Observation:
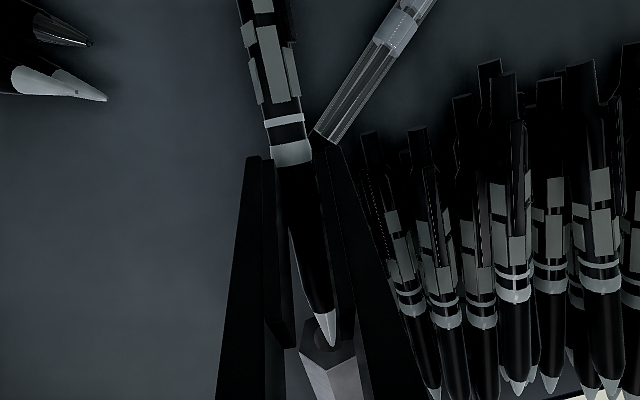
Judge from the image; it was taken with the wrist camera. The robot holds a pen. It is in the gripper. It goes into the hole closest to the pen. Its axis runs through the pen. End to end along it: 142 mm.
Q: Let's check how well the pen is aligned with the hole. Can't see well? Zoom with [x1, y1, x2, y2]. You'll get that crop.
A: [220, 190, 430, 400]
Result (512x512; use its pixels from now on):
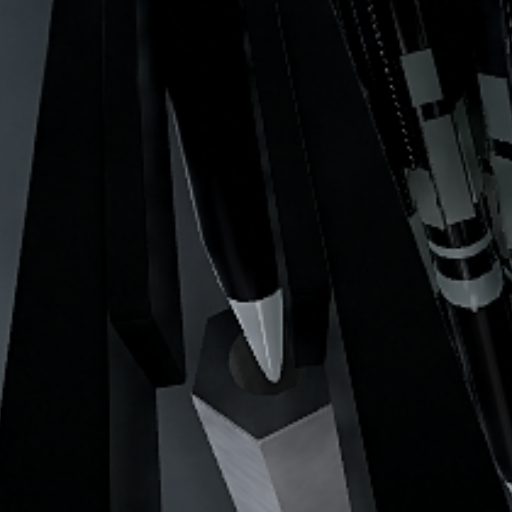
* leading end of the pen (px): (274, 378)
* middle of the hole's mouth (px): (268, 356)
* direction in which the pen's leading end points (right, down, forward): [0.19, 0.95, 0.23]
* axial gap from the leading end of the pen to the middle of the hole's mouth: 1.9 mm
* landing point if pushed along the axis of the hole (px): (276, 385)

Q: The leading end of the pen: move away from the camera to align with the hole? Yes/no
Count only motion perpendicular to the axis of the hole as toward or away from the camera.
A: yes

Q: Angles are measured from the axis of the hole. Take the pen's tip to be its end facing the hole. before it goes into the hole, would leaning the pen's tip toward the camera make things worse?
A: yes

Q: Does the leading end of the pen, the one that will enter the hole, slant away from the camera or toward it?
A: toward
